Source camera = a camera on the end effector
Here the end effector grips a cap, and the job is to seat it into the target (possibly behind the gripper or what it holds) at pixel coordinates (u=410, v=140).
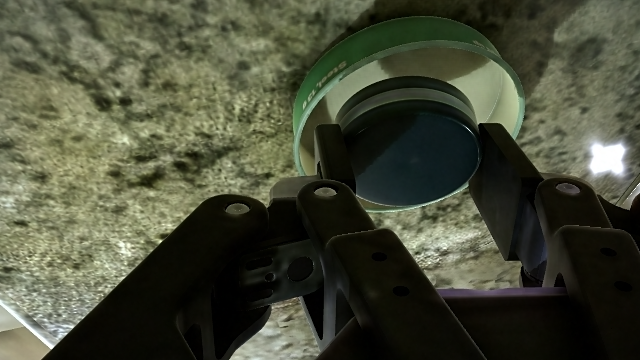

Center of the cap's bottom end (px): [403, 128]
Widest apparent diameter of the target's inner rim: 229 px
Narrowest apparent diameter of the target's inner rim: 150 px
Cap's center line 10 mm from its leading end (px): [406, 155]
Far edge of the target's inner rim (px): [431, 201]
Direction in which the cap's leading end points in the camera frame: [-0.01, -0.77, 0.64]
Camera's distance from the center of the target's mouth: 19.1 cm
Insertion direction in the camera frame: [-0.16, -0.75, 0.64]
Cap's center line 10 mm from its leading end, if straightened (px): [412, 154]
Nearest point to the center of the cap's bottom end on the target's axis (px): [417, 160]

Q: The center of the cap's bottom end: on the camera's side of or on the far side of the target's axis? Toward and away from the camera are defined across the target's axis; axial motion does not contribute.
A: Camera's side

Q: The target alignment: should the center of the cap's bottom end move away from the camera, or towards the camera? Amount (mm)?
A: Away, 15 mm

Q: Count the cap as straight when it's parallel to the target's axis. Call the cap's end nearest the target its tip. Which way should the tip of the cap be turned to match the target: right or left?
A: Left

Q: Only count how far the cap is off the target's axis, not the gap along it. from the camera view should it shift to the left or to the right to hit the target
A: to the right
